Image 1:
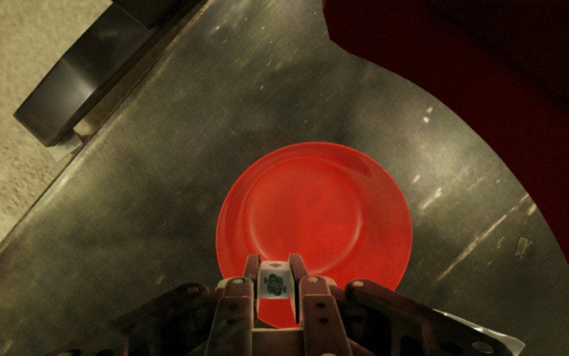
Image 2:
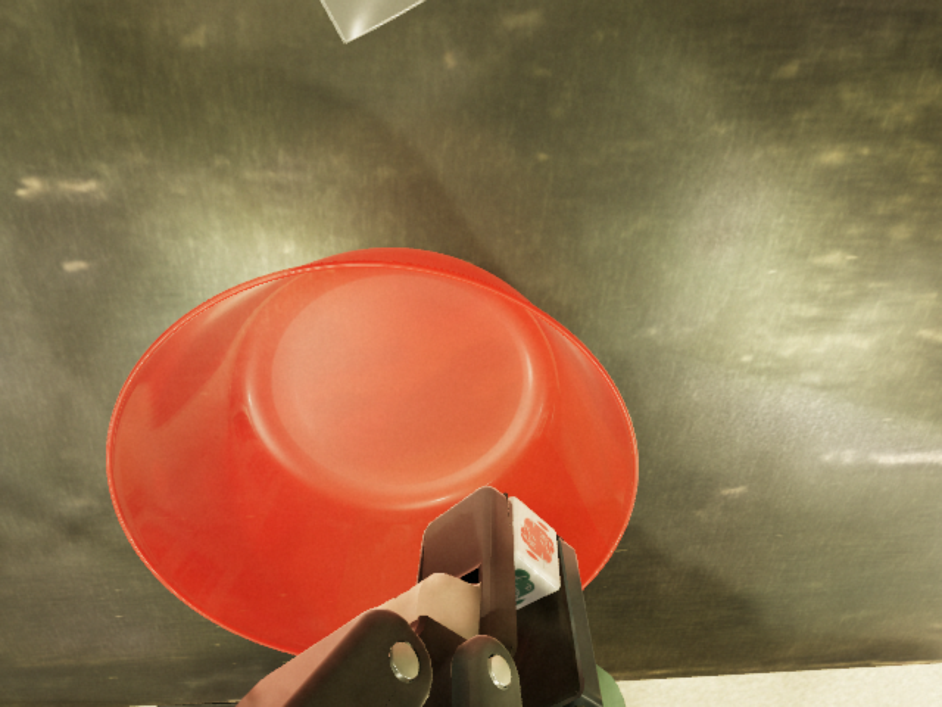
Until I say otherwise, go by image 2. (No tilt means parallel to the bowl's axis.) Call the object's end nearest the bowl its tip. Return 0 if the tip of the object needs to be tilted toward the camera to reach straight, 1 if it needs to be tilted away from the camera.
1
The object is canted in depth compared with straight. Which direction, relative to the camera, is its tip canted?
Toward the camera
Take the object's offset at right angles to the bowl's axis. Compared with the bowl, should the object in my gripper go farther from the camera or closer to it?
It should go closer to the camera.
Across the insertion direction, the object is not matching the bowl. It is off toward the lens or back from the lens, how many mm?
Back from the lens, 4.4 mm.
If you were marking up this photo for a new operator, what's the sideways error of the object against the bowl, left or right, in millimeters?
Right, 29.8 mm
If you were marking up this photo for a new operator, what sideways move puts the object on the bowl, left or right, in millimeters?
Left, 29.8 mm
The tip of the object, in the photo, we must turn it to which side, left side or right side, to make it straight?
left
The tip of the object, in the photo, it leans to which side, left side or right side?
right
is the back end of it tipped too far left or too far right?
left
